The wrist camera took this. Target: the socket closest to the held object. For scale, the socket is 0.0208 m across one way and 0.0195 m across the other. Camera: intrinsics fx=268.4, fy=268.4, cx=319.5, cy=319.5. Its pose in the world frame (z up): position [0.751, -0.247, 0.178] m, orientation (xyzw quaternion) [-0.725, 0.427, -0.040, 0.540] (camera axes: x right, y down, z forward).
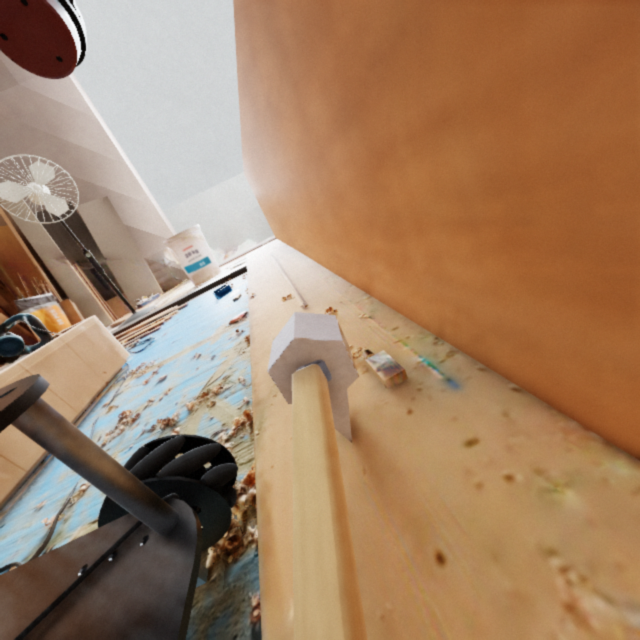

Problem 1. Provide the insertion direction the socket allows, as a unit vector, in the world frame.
[0.67, 0.75, 0.00]

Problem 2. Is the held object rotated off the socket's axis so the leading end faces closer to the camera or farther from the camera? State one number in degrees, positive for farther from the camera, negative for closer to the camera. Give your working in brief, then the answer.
Leading end at [309, 375]
50 mm back along its center line: [315, 440]
If it were straight, that would be at [312, 437]
The difference has a component of 3.7 px farther from the camera
At about 1.45 px/mm, that's 3.7 / 1.45 = 2.6 mm
Its rear end leans asin(2.6 / 50) = 3° that way, so its leading end points closer to the camera
=> -3

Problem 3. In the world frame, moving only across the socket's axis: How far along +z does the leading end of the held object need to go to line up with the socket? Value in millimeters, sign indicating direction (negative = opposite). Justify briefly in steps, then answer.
Move right ≈ 3.2 mm, along [0.69, -0.62, -0.36]
Move farther from the camera ≈ 2.4 mm, along [-0.27, 0.24, -0.93]
z: 3.2 × -0.36 + 2.4 × -0.93 = -3.4 mm
=> -3.4

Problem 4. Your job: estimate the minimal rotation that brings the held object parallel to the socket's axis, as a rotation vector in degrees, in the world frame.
[-2, 2, 0]

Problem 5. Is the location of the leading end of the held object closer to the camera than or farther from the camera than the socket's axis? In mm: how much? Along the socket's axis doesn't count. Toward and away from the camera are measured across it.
2.4 mm closer

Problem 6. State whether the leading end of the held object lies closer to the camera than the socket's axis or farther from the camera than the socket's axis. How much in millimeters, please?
2.4 mm closer

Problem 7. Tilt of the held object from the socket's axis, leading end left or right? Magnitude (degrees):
1 degree left

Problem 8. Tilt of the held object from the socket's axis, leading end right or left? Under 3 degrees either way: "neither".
neither

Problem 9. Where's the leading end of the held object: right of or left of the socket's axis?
Left

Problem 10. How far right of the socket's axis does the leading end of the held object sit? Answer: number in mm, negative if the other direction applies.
-3.2

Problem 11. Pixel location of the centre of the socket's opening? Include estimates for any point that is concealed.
[314, 374]

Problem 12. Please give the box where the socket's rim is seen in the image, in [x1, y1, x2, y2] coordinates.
[293, 357, 333, 390]

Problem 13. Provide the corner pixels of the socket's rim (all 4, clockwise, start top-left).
[293, 369], [322, 357], [333, 379], [306, 390]

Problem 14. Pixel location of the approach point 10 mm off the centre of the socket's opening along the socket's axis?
[314, 383]

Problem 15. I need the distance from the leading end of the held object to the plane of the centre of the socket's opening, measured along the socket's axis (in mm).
3.8

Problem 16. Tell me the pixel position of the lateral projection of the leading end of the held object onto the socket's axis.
[314, 377]
